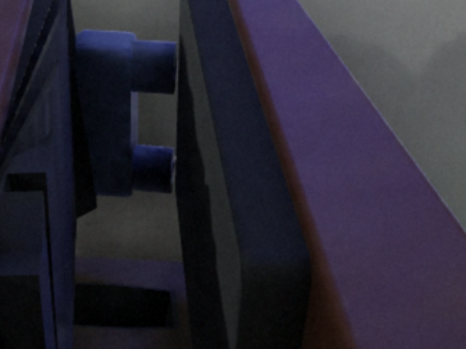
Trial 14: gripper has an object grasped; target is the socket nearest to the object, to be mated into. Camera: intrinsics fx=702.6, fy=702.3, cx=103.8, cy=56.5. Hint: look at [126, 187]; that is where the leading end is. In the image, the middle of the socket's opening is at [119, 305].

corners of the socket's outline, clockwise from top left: [67, 283], [169, 288], [175, 330], [65, 324]
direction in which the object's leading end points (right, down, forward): [0.03, 0.84, 0.54]
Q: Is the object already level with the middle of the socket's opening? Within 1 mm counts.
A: no
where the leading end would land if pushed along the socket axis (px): [118, 257]
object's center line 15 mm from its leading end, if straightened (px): [140, 55]
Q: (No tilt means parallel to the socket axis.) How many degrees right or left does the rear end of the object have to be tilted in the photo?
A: 5° right.
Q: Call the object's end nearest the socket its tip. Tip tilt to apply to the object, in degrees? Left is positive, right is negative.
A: +5°
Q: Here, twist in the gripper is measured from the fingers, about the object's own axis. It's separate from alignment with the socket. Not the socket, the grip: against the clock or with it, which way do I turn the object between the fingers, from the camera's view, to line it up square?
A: against
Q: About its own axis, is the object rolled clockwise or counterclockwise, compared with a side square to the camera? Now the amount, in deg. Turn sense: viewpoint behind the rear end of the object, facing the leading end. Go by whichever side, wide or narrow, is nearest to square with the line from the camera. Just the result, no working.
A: clockwise, 9 degrees
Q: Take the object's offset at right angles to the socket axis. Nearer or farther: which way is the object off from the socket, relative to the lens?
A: Farther
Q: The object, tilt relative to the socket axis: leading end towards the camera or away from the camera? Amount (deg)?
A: away, 12 degrees
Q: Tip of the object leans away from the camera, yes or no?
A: Yes
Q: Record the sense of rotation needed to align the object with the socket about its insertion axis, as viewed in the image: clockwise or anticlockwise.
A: anticlockwise
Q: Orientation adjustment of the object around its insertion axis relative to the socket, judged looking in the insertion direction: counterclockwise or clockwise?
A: counterclockwise
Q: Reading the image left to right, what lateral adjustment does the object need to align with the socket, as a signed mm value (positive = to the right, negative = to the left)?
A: +0.7 mm
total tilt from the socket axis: 13 degrees
